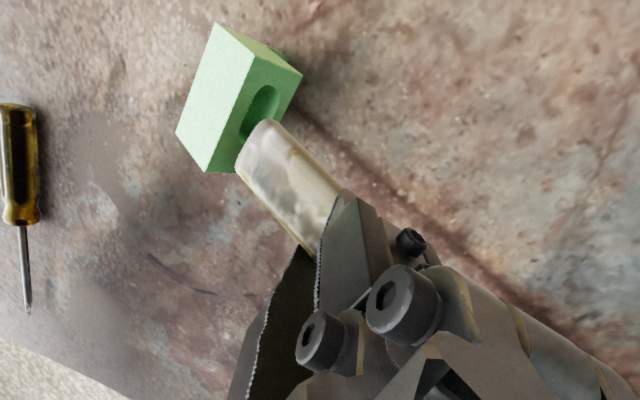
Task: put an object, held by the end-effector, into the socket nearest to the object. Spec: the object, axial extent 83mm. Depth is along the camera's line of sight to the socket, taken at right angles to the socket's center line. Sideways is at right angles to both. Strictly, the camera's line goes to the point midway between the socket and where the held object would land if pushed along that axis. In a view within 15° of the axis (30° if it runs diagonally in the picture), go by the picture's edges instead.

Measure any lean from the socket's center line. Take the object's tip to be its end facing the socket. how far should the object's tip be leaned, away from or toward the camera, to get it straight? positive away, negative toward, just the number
+7°
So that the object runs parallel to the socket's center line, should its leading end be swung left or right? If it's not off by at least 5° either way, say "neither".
neither
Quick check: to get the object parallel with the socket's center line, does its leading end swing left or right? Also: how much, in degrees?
0°
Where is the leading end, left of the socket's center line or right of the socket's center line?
Left
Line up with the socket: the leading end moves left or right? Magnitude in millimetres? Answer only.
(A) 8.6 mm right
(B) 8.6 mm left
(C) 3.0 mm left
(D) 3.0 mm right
A
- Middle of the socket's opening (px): x=259, y=117
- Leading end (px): x=254, y=145
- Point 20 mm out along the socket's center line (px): x=288, y=146
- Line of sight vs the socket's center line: 45°
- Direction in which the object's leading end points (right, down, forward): [-0.65, -0.67, 0.35]
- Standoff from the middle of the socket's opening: 11.9 mm
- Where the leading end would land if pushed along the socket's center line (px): x=237, y=127
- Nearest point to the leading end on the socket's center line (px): x=276, y=133
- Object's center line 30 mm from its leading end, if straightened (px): x=303, y=199
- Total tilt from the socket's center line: 7°
